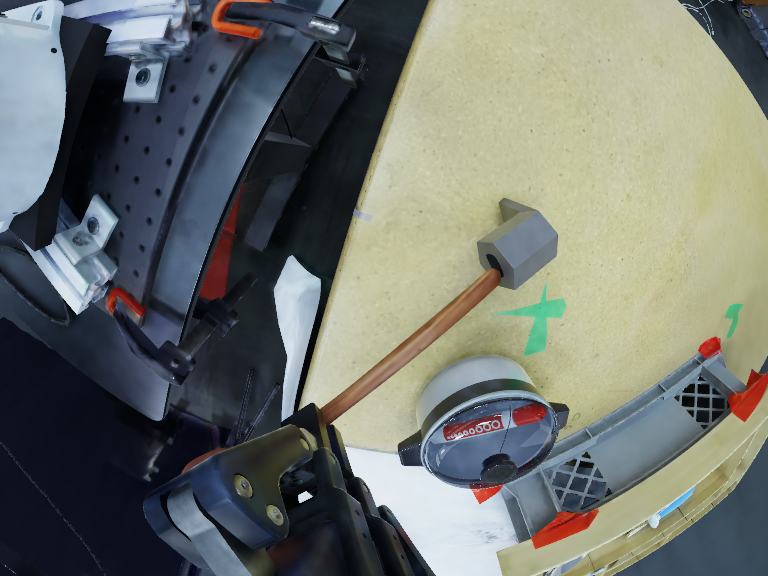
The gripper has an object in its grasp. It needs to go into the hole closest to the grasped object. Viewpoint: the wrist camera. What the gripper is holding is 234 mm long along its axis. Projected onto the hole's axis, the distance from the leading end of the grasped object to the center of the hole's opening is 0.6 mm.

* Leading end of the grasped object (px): [498, 272]
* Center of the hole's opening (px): [495, 266]
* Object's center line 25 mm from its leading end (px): [471, 296]
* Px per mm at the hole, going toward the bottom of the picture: 1.6
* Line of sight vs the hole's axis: 64°
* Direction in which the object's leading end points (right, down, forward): [0.77, -0.58, 0.27]
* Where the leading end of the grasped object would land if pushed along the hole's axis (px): [499, 271]
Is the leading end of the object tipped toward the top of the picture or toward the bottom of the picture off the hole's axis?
Up
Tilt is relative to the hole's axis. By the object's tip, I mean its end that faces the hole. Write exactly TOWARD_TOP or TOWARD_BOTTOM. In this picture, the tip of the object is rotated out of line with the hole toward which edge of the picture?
TOWARD_TOP
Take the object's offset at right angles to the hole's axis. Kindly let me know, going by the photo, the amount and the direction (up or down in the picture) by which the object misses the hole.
Down, 4.4 mm
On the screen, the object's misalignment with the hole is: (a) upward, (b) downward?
(b) downward
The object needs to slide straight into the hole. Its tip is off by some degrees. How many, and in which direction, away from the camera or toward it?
7 degrees, away from the camera.
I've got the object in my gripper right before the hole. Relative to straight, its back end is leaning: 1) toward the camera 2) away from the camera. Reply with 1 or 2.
1
